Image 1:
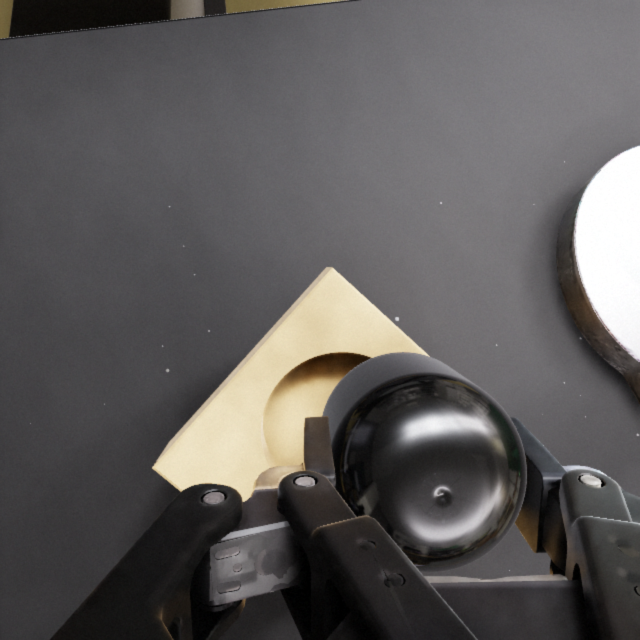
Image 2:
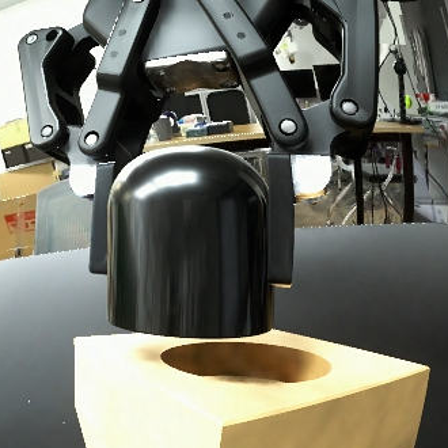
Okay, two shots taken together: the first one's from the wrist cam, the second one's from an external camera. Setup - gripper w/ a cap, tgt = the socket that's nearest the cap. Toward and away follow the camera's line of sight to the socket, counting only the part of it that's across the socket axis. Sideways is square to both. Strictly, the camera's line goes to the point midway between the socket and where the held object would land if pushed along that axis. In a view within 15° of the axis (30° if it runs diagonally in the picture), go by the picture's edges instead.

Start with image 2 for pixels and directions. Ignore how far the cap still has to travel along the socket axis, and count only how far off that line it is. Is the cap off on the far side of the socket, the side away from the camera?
Yes
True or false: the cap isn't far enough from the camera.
False
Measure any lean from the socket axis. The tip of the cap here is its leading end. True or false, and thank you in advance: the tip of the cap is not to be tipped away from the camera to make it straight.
True
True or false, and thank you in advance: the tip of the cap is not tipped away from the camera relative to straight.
False
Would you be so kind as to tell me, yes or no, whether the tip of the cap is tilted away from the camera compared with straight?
Yes
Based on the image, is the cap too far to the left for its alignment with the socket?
Yes
